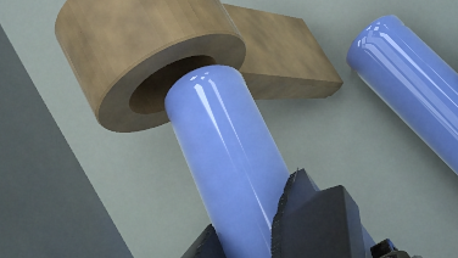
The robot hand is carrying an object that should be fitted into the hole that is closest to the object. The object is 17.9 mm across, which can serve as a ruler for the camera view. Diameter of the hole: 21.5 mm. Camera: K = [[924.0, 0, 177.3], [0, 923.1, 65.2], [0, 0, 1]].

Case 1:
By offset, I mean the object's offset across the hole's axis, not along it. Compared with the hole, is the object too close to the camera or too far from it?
Too close
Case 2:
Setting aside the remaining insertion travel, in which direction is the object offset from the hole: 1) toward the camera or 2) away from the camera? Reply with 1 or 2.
1
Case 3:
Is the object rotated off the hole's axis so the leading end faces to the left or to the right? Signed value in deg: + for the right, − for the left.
+4
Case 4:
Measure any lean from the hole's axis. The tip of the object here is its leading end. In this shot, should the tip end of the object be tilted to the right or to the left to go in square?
It should be tilted to the left.
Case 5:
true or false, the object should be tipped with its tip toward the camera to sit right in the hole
true
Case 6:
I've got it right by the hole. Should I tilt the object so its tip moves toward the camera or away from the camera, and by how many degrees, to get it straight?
Tip toward the camera, 14°
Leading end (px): (202, 91)
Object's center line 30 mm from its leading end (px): (253, 204)
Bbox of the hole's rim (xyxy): [129, 55, 217, 114]
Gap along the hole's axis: 0.0057 m
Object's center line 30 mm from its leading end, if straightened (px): (270, 210)
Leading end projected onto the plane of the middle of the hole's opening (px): (190, 69)
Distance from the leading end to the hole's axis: 0.0056 m
